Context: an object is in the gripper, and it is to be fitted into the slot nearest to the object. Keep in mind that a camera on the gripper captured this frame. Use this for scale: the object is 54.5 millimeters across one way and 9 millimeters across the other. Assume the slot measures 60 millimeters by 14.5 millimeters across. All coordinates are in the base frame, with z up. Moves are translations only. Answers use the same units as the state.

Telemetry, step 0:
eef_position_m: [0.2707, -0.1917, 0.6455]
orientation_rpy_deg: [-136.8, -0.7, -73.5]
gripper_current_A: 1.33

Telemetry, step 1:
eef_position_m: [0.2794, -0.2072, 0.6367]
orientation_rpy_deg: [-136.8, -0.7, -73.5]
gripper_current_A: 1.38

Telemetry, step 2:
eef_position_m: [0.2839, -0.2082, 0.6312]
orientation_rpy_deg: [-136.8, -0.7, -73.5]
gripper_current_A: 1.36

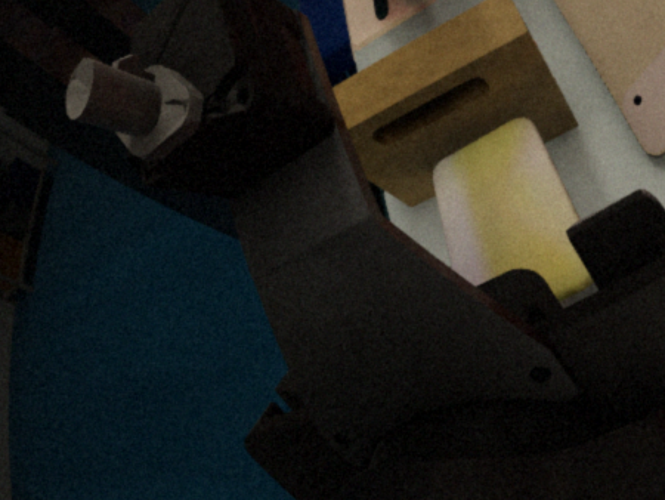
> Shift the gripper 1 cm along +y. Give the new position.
[0.2839, -0.1982, 0.6312]

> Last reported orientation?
[-136.8, -0.7, -73.5]
